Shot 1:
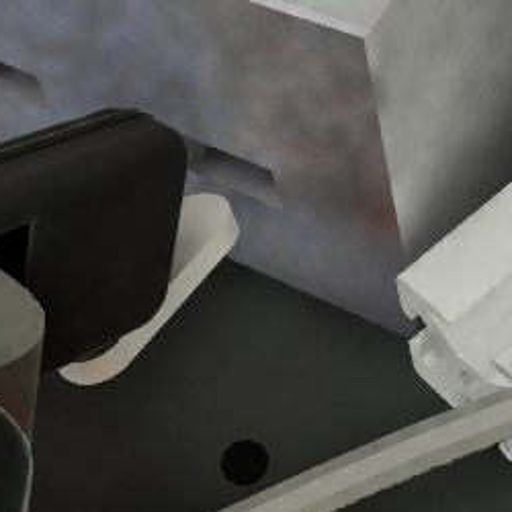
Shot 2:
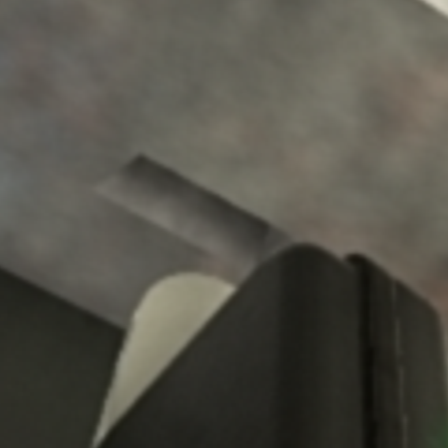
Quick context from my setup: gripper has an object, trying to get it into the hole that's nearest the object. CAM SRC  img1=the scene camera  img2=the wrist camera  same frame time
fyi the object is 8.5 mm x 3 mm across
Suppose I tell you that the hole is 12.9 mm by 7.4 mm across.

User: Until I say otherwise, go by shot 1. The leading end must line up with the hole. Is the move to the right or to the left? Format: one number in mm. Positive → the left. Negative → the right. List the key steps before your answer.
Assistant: Leading end at (219, 205), hole at (228, 170)
Gap along the axis ≈ 4.7 mm
Pushed straight in, it lands at (242, 172)
Its miss has a component of 12.2 px to the right
Scale that way ≈ 9.07 px/mm
Offset = 12.2 / 9.07 = 1.3 mm
Answer: 1.3
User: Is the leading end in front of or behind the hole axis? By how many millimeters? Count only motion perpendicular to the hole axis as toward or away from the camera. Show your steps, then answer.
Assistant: Shot 1: leading end at (219, 205), hole at (228, 170)
Shot 2: leading end at (210, 290), hole at (200, 217)
Let g be the gap along the axis, d the offset away from shot 1's camera, and s the offset to the right in shot 1
s ≈ 1.3 mm
In shot 1 it looks 3.6 mm out along the axis: 0.91 g + 0.42 d = 3.6
In shot 2 it looks 2.1 mm across the axis (right is positive): -0.78 d + 0.63 s = 2.1
Solving: g = 4.7 mm, d = -1.6 mm
Answer: 1.6 mm in front
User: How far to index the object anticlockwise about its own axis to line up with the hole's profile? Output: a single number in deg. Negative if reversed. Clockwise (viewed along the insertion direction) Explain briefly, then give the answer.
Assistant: Across its leading end, its midline runs from (214, 194) to (223, 215)
Matched to the hole, that would run from (217, 195) to (220, 214)
So it's rolled about 15° anticlockwise
Answer: -15
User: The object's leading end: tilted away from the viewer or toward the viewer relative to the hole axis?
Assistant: away
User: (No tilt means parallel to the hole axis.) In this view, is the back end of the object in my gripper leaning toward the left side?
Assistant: Yes
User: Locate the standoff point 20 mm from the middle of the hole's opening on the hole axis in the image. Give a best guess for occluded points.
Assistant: (125, 311)
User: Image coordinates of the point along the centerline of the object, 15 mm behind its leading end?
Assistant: (133, 298)
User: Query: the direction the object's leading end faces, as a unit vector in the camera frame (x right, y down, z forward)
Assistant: [0.58, -0.60, 0.55]
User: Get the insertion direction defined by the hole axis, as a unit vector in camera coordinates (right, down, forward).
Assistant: [0.54, -0.72, 0.44]
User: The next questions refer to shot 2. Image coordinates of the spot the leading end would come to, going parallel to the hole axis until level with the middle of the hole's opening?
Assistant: (231, 228)
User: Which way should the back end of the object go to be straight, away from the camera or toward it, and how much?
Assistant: Away from the camera, 9 degrees.
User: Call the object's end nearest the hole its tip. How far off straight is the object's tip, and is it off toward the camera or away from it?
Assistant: 9°, away from the camera
